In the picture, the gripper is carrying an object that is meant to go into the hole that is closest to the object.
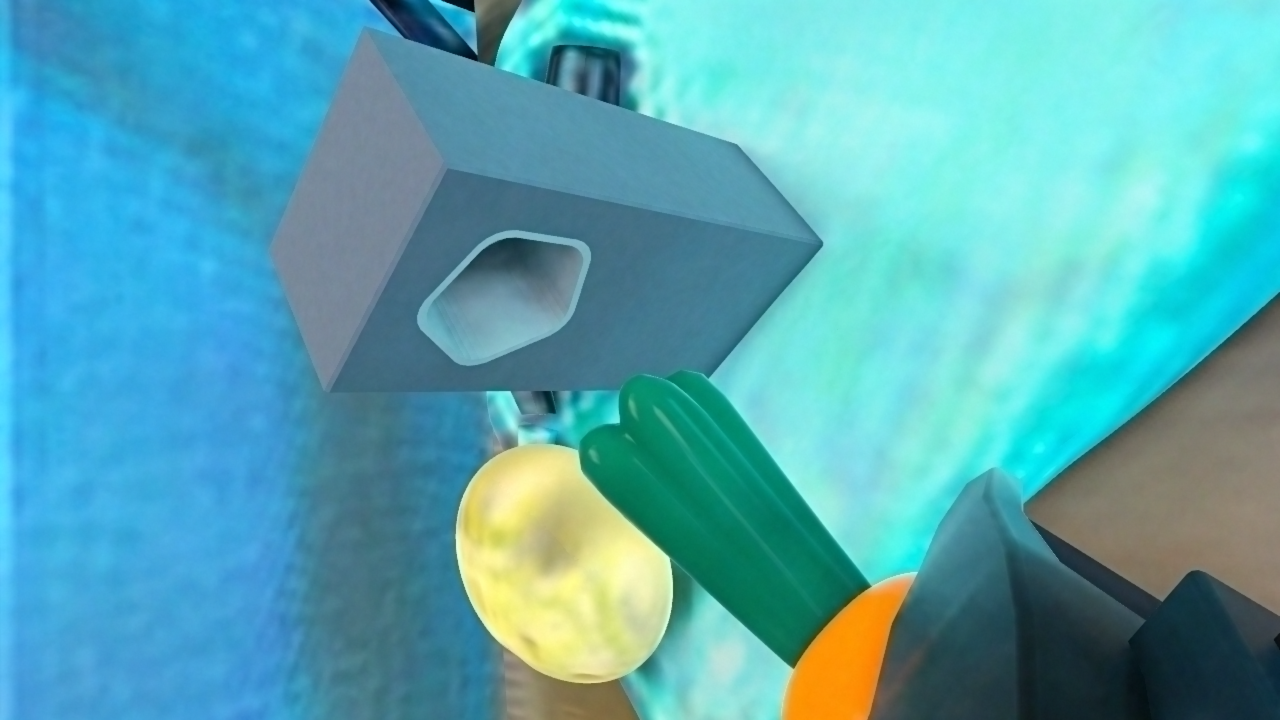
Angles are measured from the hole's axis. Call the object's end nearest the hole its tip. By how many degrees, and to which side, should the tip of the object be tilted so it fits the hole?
11.6° to the right

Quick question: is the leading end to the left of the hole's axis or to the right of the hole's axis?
right

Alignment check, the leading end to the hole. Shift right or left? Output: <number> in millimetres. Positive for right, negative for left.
-5

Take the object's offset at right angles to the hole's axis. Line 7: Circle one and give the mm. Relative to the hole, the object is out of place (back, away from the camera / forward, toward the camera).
Forward, toward the camera, 3 mm

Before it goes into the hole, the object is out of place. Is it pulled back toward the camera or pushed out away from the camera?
Pulled back

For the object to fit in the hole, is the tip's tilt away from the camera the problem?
Yes

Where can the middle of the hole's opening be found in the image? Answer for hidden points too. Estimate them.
[508, 299]

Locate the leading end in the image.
[628, 414]

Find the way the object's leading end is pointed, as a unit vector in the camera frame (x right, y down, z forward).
[-0.63, -0.60, 0.49]

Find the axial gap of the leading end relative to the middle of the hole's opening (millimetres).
24

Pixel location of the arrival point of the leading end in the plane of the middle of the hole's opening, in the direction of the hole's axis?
[538, 268]

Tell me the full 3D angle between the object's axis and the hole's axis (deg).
11.7

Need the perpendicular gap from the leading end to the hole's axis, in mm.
6
